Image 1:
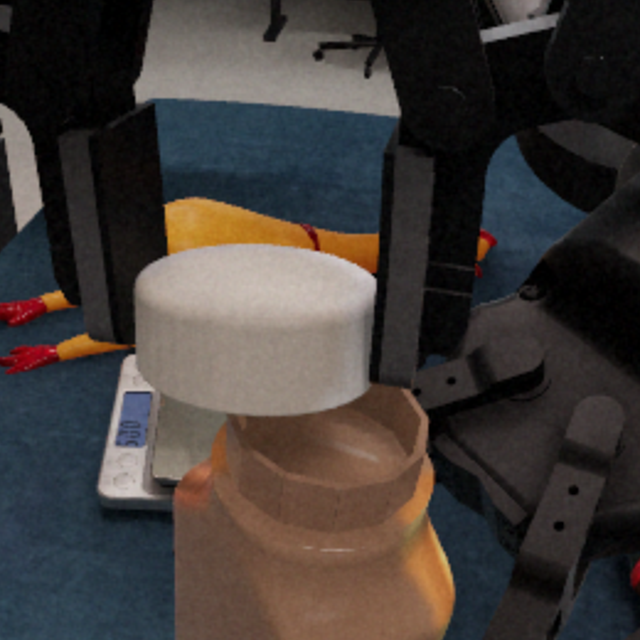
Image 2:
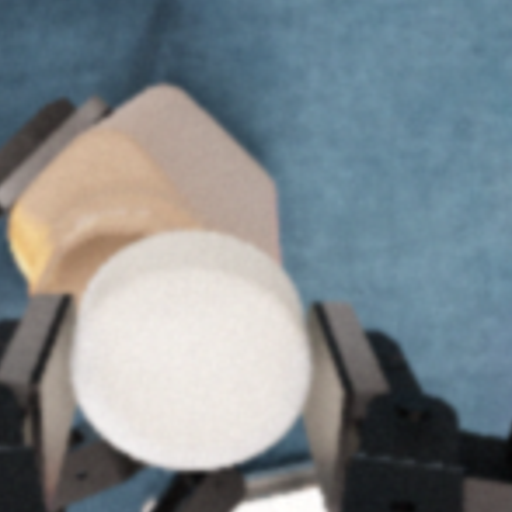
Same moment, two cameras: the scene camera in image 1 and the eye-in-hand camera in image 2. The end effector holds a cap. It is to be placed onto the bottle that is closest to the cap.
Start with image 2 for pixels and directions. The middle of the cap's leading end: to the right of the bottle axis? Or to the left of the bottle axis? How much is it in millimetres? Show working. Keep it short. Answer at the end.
Leading end at (192, 331), bottle at (123, 314)
Gap along the axis ≈ 8.2 mm
Pushed straight on, it lands at (195, 316)
Its miss has a component of 69.4 px to the right
Scale that way ≈ 5.34 px/mm
Offset = 69.4 / 5.34 = 13.0 mm
Answer: Right, 13.0 mm

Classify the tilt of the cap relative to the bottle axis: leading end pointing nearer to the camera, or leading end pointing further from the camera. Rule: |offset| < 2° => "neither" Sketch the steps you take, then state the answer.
If it were straight, the cap would be seen about 20° from end-on
It's seen about 32° from end-on
Its tail end leans 32 - 20 = 12° further from the camera, so its leading end points nearer to the camera
Answer: Nearer

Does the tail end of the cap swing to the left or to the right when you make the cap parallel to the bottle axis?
Left
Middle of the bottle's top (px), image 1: (329, 415)
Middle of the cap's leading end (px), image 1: (256, 362)
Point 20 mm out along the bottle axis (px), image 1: (342, 317)
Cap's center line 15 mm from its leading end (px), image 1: (259, 277)
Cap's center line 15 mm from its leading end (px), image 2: (191, 379)
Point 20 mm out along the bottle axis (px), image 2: (106, 352)
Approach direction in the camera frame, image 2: [0.00, -0.28, 0.96]
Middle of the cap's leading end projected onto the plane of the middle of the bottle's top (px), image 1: (254, 400)
